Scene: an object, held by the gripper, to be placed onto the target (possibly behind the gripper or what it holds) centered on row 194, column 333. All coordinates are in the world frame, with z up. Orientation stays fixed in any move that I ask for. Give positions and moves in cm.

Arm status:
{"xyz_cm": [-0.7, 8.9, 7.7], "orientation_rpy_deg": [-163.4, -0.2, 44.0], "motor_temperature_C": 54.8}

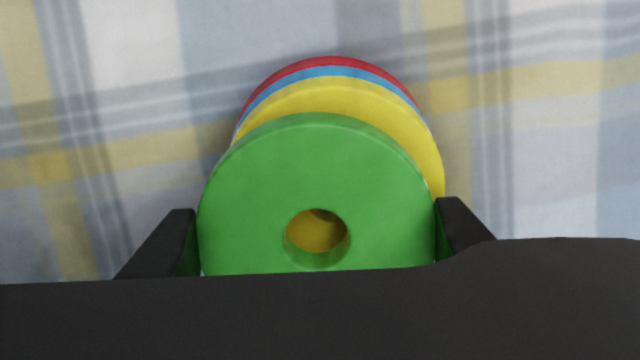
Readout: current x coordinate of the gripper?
-0.7
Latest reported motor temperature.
54.8 C
